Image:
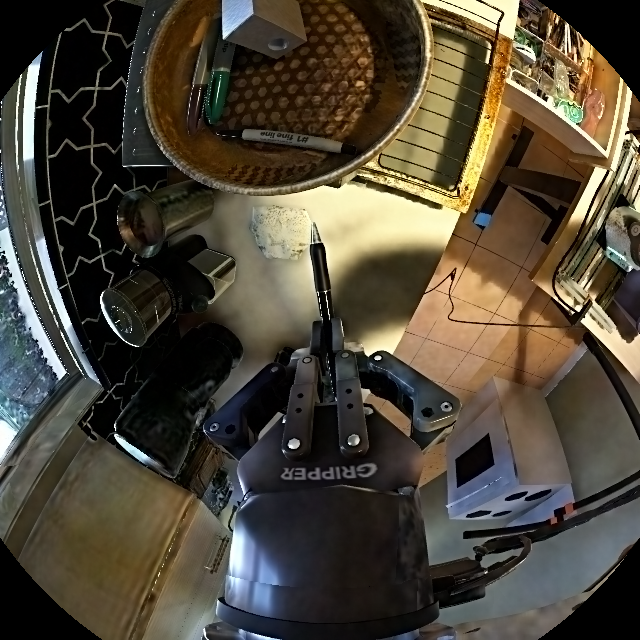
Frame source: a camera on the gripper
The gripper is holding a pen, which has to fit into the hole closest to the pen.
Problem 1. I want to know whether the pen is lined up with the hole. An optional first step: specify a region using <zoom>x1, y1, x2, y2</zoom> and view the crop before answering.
<zoom>90, 0, 440, 350</zoom>
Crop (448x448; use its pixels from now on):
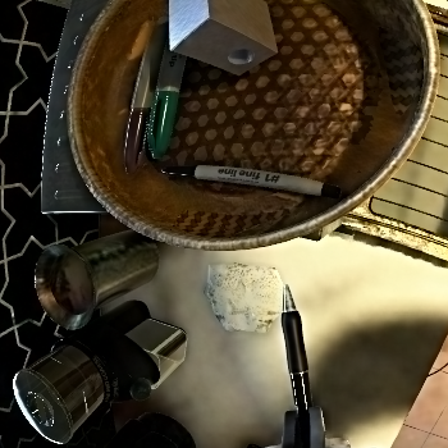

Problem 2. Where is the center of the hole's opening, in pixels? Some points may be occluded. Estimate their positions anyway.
(241, 56)

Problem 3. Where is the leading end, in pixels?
(285, 284)

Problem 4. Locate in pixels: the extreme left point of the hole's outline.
(228, 59)

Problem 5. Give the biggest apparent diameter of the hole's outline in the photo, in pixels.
27 px

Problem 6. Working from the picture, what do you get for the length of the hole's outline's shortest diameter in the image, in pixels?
15 px

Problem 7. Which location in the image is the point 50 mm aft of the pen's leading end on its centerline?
(299, 375)

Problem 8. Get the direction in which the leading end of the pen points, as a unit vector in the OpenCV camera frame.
[-0.15, -0.95, -0.26]

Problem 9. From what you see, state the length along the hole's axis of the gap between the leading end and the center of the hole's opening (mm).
154.0 mm

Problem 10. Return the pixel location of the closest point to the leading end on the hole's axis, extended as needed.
(277, 285)

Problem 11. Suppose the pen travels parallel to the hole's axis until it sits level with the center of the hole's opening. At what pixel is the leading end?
(249, 58)

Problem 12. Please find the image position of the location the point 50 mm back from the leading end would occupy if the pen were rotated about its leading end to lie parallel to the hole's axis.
(299, 374)

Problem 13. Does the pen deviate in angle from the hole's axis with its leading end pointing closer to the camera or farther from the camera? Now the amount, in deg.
Farther, 3 degrees

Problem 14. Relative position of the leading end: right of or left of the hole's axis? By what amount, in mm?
Right, 4.6 mm

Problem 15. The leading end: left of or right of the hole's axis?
Right
